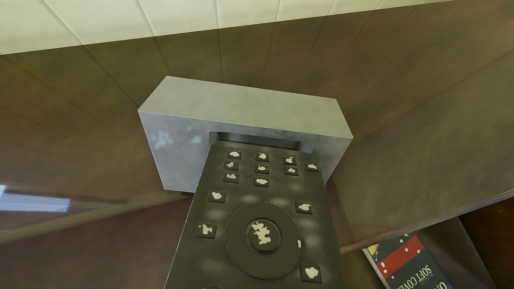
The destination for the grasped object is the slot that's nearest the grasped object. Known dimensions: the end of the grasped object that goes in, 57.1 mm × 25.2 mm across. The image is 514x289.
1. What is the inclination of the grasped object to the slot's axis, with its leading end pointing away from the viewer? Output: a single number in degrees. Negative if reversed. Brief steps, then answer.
Leading end at (262, 160)
50 mm back along its center line: (258, 254)
If it were straight, that would be at (258, 254)
The difference has a component of 0.9 px toward the viewer
At about 0.91 px/mm, that's 0.9 / 0.91 = 1.0 mm
Its rear end leans asin(1.0 / 50) = 1° that way, so its leading end points away from the viewer
Final answer: 1
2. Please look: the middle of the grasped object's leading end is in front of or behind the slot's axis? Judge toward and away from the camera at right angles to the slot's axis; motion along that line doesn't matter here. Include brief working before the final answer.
Leading end at (262, 160), slot at (259, 153)
Gap along the axis ≈ 7.4 mm
Pushed straight in, it lands at (262, 151)
Its miss has a component of 2.8 px toward the viewer
Scale that way ≈ 1.16 px/mm
Offset = 2.8 / 1.16 = 2.4 mm
Final answer: In front
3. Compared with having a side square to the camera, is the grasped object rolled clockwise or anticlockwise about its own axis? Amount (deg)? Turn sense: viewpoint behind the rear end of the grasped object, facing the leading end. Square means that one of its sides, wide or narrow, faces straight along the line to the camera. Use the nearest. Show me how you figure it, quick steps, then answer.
Across its leading end, its midline runs from (216, 154) to (307, 166)
Square to the camera, that would run from (216, 158) to (308, 162)
So it's rolled about 7° clockwise
Final answer: 7° clockwise
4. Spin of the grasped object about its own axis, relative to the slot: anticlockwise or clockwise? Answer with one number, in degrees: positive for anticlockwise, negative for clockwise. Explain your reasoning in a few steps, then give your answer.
Across its leading end, its midline runs from (216, 154) to (307, 166)
Matched to the slot, that would run from (216, 154) to (307, 165)
So it's rolled about 1° clockwise
Final answer: -1
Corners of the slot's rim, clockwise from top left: (208, 129), (315, 143), (301, 173), (210, 163)
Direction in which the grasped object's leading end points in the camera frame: [0.05, -0.67, 0.74]
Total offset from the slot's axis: 3.1 mm
